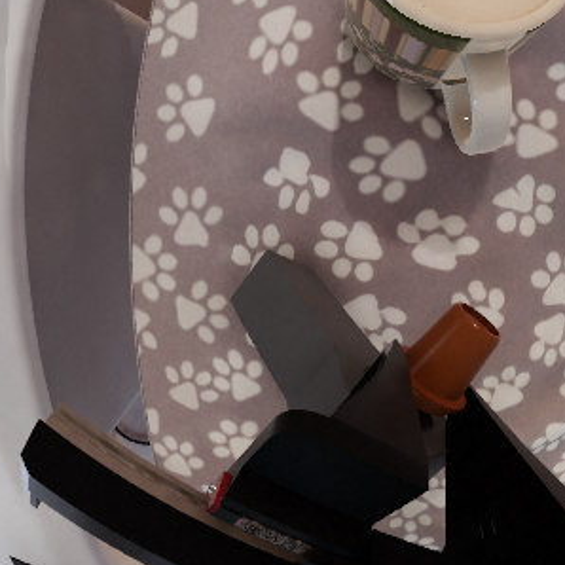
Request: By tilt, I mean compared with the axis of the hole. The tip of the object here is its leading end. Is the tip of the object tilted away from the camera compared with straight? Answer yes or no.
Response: yes
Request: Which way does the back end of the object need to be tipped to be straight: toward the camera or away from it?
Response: The back end needs to be tipped away from the camera.
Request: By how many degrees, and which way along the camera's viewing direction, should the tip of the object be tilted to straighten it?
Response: 5.6° toward the camera
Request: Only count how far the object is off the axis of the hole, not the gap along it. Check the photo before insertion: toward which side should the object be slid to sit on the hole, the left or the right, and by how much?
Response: The left, 3.1 mm
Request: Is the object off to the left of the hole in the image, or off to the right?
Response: It's off to the right.
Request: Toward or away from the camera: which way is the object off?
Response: Toward the camera
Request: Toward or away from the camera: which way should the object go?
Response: Away from the camera
